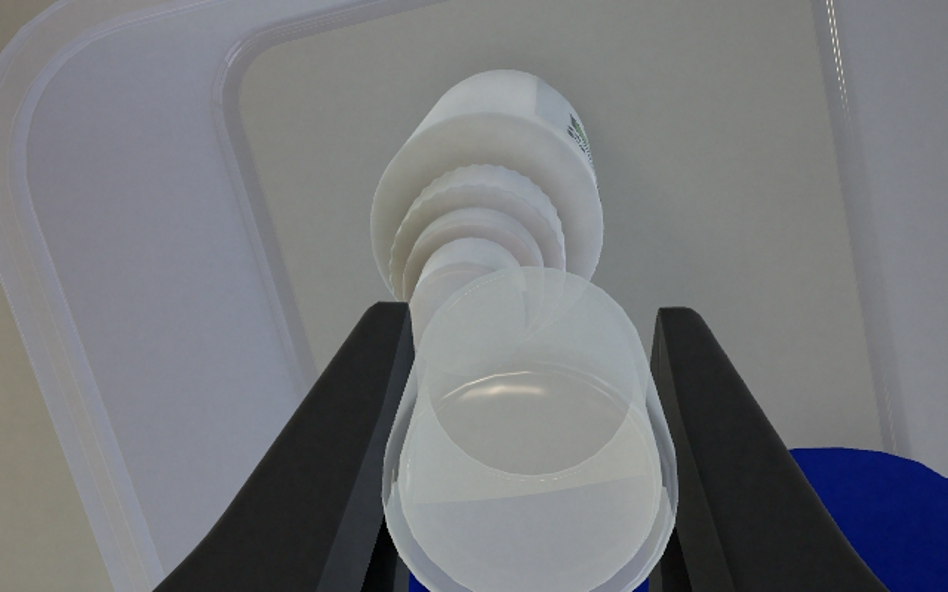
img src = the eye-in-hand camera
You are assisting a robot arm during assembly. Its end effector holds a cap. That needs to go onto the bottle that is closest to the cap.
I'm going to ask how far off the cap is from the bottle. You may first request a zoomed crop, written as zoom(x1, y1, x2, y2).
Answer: zoom(280, 80, 750, 550)
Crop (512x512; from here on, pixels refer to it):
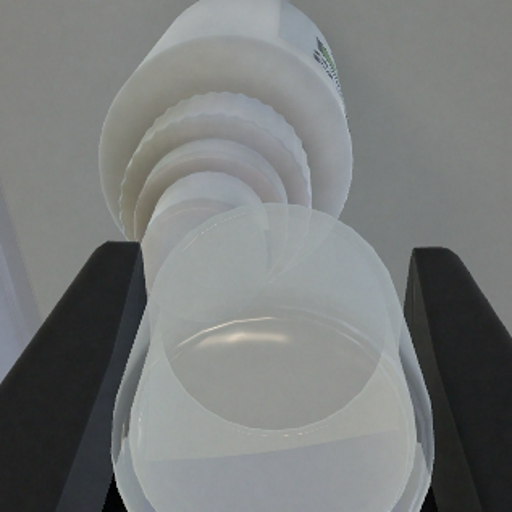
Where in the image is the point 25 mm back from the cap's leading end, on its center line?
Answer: (271, 445)
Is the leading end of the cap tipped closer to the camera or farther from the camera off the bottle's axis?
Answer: farther
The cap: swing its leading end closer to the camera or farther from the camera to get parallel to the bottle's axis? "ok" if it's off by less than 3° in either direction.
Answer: ok
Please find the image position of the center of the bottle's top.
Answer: (202, 264)
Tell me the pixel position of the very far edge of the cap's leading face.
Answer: (256, 439)
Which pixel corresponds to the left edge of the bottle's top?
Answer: (137, 255)
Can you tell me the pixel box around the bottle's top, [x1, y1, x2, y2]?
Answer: [137, 202, 266, 324]
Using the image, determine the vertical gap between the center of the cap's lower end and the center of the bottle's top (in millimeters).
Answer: 24.2 mm
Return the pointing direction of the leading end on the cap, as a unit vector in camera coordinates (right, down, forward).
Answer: [0.05, -0.25, 0.97]
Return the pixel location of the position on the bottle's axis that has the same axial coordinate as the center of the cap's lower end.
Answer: (182, 348)
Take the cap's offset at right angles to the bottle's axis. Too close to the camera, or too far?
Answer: Too close.
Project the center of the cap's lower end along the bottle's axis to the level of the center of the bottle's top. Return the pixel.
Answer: (276, 242)
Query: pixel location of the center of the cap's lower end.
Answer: (272, 323)
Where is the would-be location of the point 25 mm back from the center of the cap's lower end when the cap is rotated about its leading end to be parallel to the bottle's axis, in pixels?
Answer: (267, 454)
